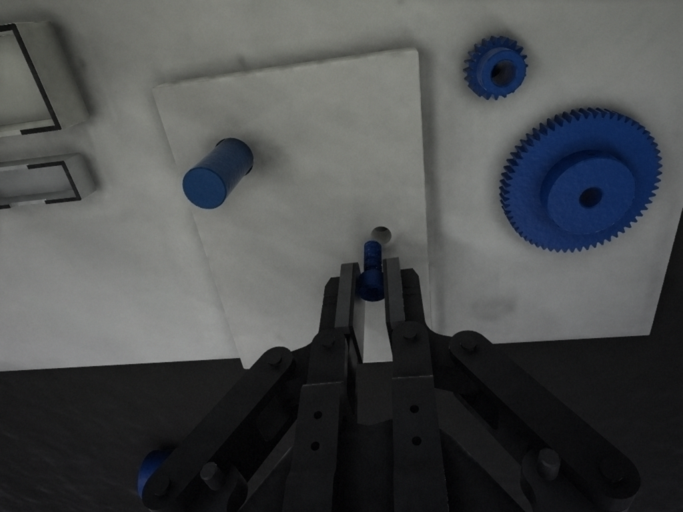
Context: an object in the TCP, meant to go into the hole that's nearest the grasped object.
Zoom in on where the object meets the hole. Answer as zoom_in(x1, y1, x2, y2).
zoom_in(300, 190, 410, 300)
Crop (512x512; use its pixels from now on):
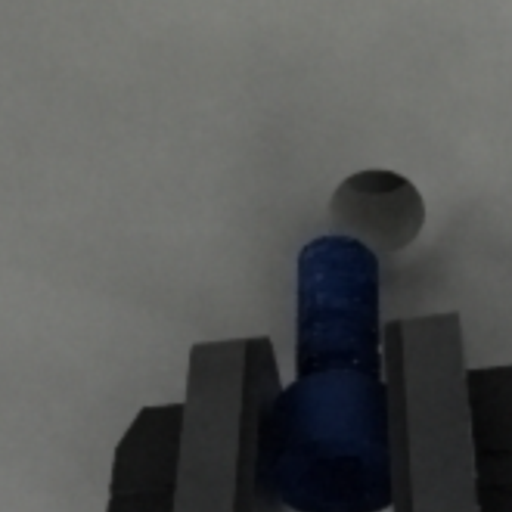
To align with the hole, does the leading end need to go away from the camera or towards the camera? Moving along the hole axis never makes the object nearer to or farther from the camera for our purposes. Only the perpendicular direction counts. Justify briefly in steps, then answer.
Leading end at (337, 261), hole at (376, 213)
Gap along the axis ≈ 2.3 mm
Pushed straight in, it lands at (338, 249)
Its miss has a component of 36.1 px away from the camera
Scale that way ≈ 9.18 px/mm
Offset = 36.1 / 9.18 = 3.9 mm
Answer: Towards
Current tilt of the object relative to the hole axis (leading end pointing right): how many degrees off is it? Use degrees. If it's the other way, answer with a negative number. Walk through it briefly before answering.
Leading end at (337, 261)
20 mm back along its center line: (338, 423)
If it were straight, that would be at (335, 369)
The difference has a component of 2.9 px right
At about 11.3 px/mm, that's 2.9 / 11.3 = 0.3 mm
Its rear end leans asin(0.3 / 20) = 1° that way, so its leading end points left
Answer: -1
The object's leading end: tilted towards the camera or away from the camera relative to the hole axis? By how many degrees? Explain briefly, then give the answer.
Leading end at (337, 261)
20 mm back along its center line: (338, 423)
If it were straight, that would be at (335, 369)
The difference has a component of 59.6 px away from the camera
At about 9.55 px/mm, that's 59.6 / 9.55 = 6.2 mm
Its rear end leans asin(6.2 / 20) = 18° that way, so its leading end points towards the camera
Answer: Towards, 18 deg
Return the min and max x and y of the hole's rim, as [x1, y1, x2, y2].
[329, 171, 423, 254]
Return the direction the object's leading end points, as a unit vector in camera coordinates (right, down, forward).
[0.04, -0.74, 0.67]
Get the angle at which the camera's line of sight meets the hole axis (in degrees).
27 deg
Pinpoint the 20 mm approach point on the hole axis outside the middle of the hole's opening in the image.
(377, 317)
